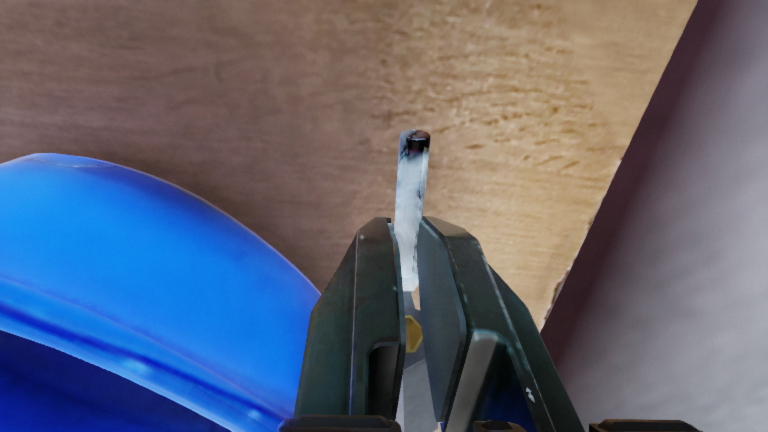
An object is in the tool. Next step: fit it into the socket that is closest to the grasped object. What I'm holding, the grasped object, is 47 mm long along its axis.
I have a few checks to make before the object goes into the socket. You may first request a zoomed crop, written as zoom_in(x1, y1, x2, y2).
zoom_in(260, 130, 500, 370)
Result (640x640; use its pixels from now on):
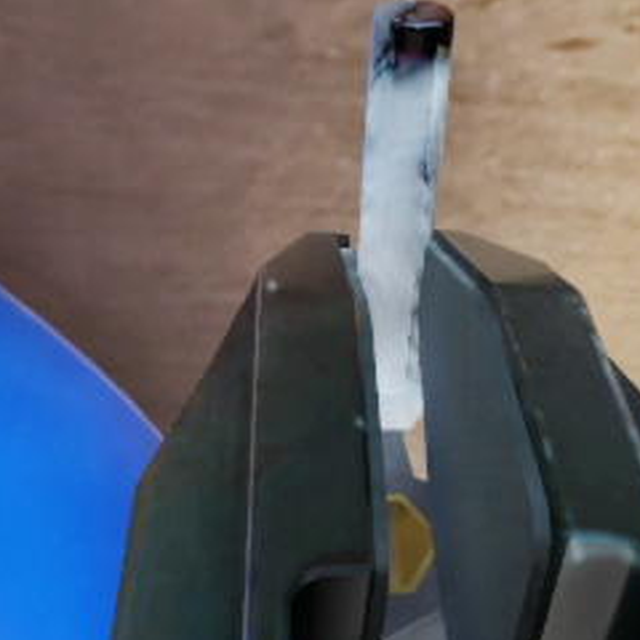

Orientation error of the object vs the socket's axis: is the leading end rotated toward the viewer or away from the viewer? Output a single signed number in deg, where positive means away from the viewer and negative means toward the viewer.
1

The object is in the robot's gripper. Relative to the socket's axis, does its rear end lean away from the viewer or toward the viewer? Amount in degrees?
Toward, 1°

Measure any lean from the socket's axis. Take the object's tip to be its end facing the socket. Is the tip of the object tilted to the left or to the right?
The tip is tilted to the left.

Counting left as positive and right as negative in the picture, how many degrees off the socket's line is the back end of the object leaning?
-5°

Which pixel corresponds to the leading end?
(382, 401)

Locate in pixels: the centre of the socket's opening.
(372, 542)

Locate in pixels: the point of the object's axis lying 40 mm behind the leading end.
(408, 78)

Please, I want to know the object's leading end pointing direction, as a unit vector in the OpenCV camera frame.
[-0.04, 0.85, 0.53]

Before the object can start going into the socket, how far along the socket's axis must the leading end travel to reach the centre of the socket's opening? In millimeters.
22.5 mm

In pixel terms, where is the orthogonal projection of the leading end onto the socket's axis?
(368, 403)

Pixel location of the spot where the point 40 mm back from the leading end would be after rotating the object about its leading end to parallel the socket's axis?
(374, 74)

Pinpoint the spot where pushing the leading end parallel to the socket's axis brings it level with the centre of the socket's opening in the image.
(385, 539)
